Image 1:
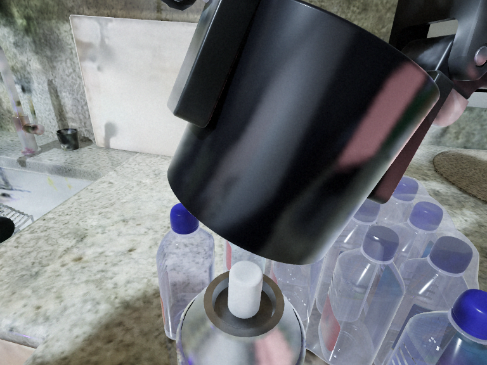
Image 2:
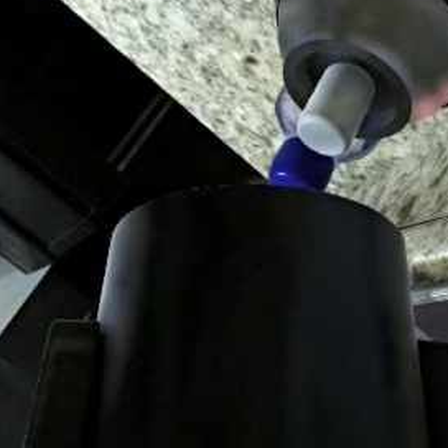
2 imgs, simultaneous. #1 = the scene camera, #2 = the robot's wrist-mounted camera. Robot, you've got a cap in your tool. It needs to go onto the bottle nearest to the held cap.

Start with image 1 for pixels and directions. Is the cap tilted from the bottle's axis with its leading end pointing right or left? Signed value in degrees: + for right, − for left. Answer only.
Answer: -23
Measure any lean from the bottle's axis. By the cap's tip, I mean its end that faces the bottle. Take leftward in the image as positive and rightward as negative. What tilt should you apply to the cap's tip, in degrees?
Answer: -23°
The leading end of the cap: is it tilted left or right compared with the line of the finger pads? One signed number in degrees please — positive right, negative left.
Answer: 1
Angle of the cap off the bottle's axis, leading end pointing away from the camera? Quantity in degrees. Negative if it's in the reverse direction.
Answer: -8
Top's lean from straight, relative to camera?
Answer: 8° away from the camera.
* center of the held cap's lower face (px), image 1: [250, 202]
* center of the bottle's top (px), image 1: [246, 271]
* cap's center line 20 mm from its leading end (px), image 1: [282, 144]
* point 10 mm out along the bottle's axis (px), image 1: [248, 249]
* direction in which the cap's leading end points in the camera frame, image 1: [-0.45, 0.83, 0.33]
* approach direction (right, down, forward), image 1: [-0.05, 0.88, 0.47]
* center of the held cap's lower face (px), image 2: [258, 253]
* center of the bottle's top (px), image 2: [320, 138]
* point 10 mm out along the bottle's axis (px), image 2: [301, 176]
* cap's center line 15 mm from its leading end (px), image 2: [256, 342]
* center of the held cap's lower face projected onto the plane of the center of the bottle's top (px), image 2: [318, 137]
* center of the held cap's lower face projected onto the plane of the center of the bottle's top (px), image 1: [244, 270]
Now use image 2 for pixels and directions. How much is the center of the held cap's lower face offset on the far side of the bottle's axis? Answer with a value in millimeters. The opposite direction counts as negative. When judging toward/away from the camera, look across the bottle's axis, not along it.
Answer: 0
